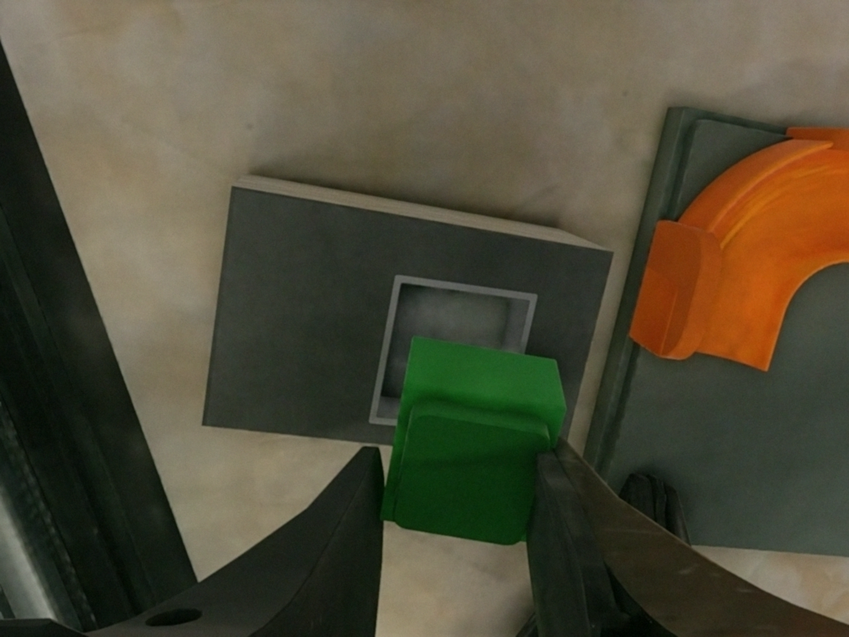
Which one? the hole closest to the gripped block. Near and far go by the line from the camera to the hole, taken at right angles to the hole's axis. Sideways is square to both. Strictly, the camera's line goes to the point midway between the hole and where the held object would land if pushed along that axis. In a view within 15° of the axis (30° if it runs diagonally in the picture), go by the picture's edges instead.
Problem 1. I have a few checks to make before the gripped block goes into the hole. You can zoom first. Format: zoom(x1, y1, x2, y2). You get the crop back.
zoom(200, 140, 580, 520)
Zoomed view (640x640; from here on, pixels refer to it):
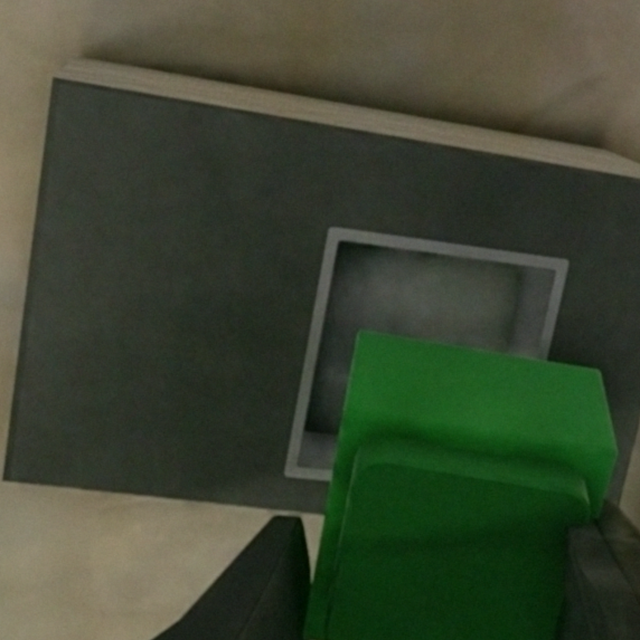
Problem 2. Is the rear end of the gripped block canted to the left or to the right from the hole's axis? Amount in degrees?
15° left
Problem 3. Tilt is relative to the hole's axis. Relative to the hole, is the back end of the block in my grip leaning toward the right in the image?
No
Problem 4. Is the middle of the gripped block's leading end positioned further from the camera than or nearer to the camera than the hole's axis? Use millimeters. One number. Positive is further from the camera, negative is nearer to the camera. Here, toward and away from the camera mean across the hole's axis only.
5.5
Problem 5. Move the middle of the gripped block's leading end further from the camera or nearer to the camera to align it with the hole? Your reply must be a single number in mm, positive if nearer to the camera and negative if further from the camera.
5.5
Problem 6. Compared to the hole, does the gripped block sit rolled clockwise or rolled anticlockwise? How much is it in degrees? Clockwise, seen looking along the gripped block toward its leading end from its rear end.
2° anticlockwise
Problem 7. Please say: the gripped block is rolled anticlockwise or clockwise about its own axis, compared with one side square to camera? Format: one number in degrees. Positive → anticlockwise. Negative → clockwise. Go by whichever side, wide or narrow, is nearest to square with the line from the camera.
-12
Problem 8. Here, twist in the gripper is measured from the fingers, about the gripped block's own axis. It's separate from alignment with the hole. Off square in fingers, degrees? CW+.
+13°
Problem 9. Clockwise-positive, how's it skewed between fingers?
+13°
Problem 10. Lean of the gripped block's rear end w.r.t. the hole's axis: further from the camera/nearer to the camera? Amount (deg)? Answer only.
3° further
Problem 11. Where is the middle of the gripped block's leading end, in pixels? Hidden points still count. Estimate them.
(454, 457)
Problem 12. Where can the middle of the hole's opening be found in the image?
(426, 368)
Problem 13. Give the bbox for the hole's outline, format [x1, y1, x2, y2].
[296, 236, 556, 490]
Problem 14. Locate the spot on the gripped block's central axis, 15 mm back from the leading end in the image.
(455, 526)
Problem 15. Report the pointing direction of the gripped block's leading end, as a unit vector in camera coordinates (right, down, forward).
[0.04, -0.42, 0.91]
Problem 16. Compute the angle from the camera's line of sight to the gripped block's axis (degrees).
32
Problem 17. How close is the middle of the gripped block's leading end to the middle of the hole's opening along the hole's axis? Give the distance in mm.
17.1 mm
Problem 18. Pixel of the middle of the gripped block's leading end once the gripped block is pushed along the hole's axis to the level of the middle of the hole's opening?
(427, 410)
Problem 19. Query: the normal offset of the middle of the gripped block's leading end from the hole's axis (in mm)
6.2
